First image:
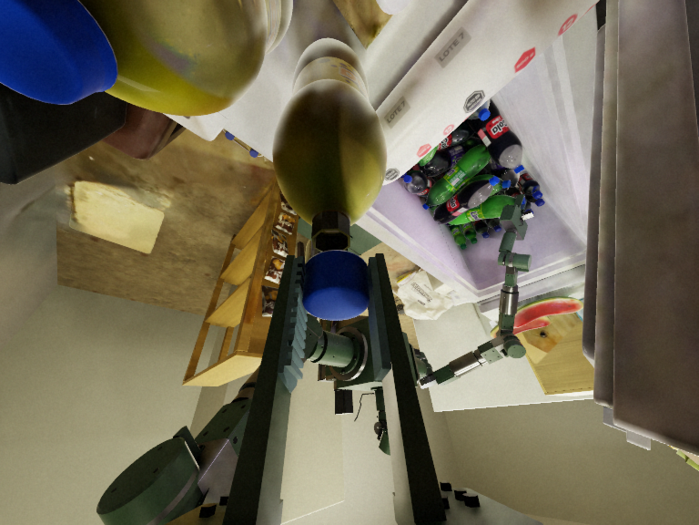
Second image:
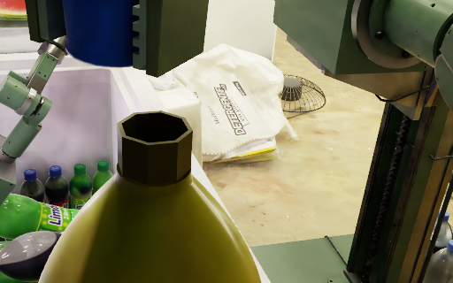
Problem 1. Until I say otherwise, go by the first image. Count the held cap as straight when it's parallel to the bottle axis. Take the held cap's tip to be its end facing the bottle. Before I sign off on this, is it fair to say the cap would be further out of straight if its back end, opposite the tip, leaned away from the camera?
No
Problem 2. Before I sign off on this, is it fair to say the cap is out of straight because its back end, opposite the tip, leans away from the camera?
No
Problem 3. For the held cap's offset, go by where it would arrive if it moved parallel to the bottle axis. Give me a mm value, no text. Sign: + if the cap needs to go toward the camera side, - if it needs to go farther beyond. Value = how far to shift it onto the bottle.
-13
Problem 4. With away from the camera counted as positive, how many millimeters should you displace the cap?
13 mm
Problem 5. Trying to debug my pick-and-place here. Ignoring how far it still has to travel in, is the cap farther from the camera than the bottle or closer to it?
Closer
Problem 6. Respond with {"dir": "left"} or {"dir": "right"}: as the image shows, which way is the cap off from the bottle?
{"dir": "right"}
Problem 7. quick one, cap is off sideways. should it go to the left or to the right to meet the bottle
to the left
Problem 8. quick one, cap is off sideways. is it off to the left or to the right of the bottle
to the right
